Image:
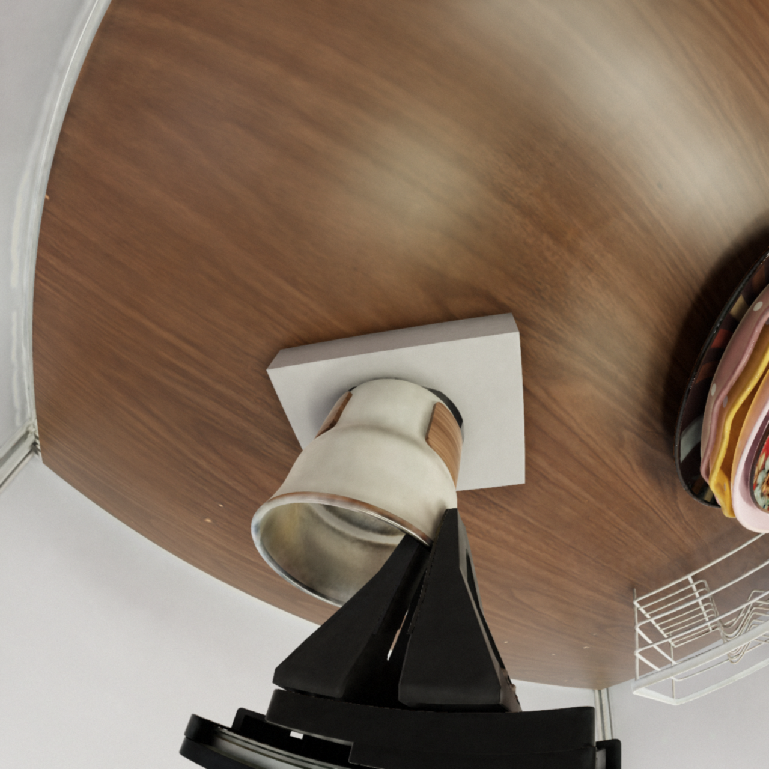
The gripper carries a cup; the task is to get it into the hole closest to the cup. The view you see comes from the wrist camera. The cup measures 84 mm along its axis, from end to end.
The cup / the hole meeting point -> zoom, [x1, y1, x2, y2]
[170, 250, 580, 660]
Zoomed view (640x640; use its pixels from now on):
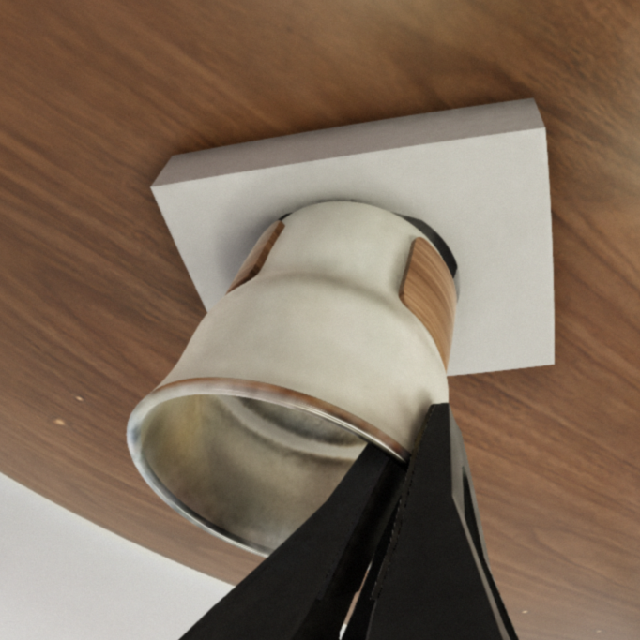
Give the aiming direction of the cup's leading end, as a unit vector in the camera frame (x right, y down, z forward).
[0.24, -0.52, 0.82]
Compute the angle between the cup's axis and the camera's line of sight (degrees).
41 degrees
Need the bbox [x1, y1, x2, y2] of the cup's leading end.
[262, 199, 451, 352]
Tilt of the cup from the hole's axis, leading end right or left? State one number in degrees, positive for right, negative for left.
7
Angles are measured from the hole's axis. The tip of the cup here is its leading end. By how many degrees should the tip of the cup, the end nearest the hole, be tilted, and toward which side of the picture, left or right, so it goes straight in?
7° to the left
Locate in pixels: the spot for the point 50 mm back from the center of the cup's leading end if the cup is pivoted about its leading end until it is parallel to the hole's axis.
(335, 401)
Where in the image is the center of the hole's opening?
(354, 287)
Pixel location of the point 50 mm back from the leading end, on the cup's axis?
(313, 395)
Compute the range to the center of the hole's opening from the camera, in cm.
21.1 cm
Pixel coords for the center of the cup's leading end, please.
(354, 283)
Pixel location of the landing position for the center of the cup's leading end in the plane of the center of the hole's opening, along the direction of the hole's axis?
(355, 276)
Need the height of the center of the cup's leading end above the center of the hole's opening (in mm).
4 mm
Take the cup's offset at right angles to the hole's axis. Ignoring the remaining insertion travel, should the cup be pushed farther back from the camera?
Yes.
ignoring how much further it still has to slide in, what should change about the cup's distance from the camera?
make it farther
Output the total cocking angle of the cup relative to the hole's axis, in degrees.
7 degrees
